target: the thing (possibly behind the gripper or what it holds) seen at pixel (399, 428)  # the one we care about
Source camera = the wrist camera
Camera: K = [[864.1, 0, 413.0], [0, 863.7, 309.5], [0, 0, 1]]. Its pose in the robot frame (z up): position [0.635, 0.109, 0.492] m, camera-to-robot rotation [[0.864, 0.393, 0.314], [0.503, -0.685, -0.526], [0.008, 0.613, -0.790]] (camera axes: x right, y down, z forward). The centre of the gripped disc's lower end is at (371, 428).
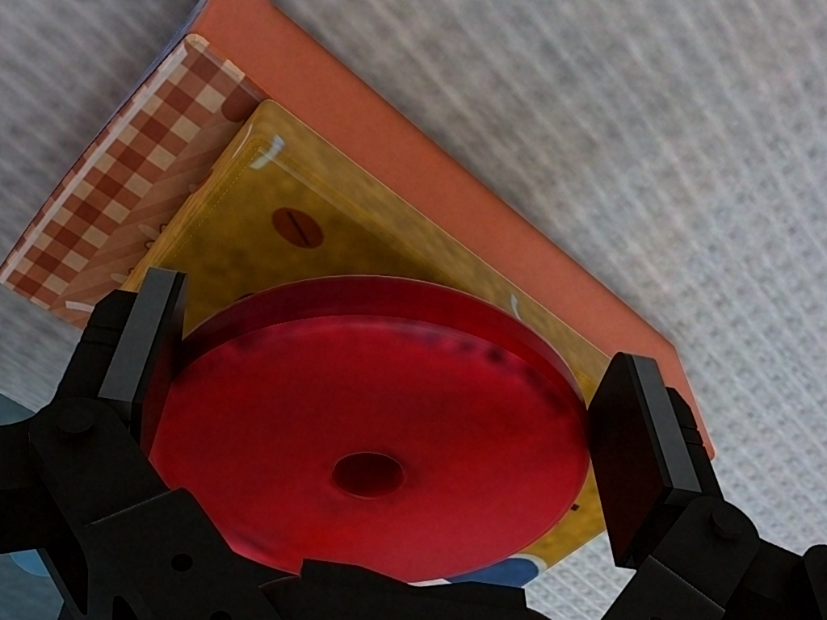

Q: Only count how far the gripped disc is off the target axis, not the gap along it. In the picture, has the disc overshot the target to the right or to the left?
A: It has overshot to the left.

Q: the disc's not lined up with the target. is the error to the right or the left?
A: to the left

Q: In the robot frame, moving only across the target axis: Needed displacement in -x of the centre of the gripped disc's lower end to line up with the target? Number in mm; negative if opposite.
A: -18

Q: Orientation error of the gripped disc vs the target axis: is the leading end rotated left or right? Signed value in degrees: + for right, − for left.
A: 1

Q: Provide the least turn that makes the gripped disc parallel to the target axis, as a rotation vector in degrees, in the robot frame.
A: [-5, -2, 0]

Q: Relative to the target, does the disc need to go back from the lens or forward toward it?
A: Back from the lens, 25 mm.

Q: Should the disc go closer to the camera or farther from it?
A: Farther

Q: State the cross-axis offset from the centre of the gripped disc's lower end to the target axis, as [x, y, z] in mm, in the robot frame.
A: [17.8, -18.7, 0.0]

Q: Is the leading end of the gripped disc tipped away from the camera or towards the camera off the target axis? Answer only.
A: towards

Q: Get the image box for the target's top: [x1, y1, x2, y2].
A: [54, 139, 721, 609]

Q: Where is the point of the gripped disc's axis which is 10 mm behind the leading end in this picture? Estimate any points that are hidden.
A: (369, 464)

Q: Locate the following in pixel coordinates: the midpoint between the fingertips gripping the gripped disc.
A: (400, 331)

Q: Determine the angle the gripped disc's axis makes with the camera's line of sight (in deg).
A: 51

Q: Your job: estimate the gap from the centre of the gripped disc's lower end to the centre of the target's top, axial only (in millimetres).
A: 25

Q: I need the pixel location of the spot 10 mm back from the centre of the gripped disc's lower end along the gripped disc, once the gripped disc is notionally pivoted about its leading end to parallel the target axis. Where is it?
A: (369, 462)

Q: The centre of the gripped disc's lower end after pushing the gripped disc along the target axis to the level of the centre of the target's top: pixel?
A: (374, 356)
